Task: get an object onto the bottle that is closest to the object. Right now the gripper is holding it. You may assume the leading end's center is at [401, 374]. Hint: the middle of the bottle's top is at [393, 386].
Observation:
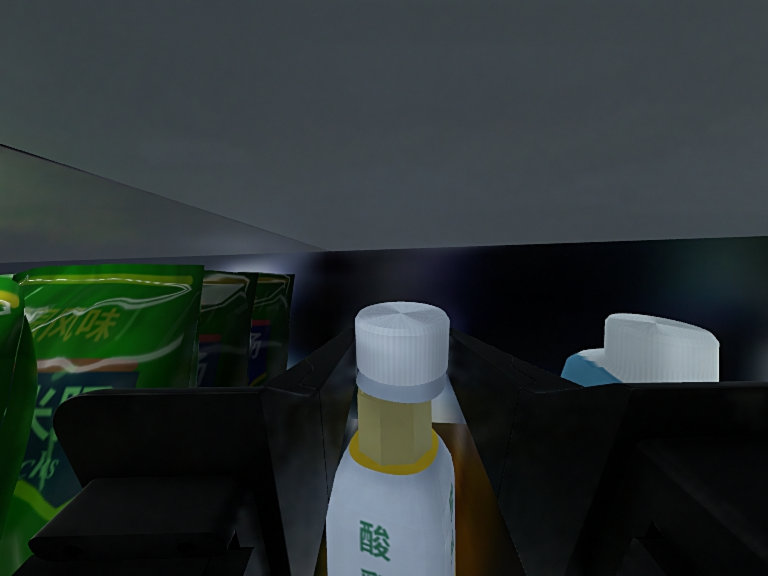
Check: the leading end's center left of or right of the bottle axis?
right
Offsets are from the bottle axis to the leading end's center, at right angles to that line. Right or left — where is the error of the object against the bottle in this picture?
Right
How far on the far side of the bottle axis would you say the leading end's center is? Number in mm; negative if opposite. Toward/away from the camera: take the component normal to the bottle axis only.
-0.3
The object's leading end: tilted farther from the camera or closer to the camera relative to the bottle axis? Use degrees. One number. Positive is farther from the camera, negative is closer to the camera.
9.7
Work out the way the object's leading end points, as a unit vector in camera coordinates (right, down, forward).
[0.02, 0.98, 0.21]
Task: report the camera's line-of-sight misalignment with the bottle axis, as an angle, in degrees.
66.5°
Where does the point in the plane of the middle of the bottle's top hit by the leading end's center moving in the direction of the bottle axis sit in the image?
[401, 386]
